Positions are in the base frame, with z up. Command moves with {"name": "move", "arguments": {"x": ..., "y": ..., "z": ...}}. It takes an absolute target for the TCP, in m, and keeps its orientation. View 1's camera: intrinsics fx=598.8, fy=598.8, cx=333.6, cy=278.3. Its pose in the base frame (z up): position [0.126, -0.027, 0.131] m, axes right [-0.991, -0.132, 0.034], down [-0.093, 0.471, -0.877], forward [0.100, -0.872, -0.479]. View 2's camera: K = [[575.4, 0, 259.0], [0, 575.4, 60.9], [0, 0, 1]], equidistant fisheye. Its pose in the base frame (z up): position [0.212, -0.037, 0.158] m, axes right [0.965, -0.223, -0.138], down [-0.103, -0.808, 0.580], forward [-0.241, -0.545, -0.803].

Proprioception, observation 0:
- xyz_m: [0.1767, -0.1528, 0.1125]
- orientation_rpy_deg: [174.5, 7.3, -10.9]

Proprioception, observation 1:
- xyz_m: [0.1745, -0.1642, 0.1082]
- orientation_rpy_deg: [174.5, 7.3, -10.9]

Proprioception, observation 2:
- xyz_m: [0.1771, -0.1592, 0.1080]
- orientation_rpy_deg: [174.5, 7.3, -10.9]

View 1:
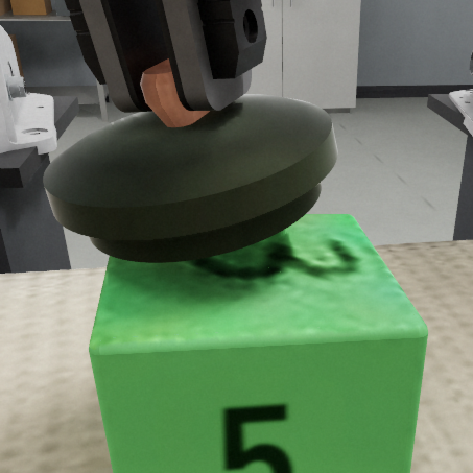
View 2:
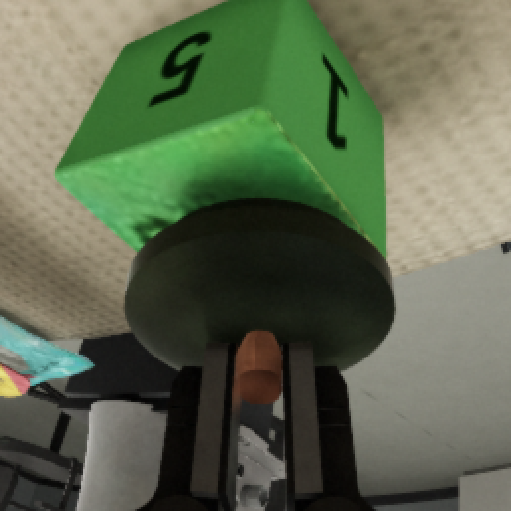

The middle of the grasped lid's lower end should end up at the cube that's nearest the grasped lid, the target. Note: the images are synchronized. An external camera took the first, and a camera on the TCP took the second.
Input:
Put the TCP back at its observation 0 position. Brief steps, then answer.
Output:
Now at [0.1771, -0.1592, 0.1080]
Move by [-0.0004, 0.0064, 0.0045]
x: 0.1771 - 0.0004 = 0.1767
y: -0.1592 + 0.0064 = -0.1528
z: 0.1080 + 0.0045 = 0.1125
Answer: {"name": "move", "arguments": {"x": 0.1767, "y": -0.1528, "z": 0.1125}}
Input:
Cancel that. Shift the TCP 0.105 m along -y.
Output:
{"name": "move", "arguments": {"x": 0.1771, "y": -0.2642, "z": 0.1080}}
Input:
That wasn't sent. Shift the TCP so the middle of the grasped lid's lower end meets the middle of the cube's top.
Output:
{"name": "move", "arguments": {"x": 0.1653, "y": -0.1532, "z": 0.0958}}
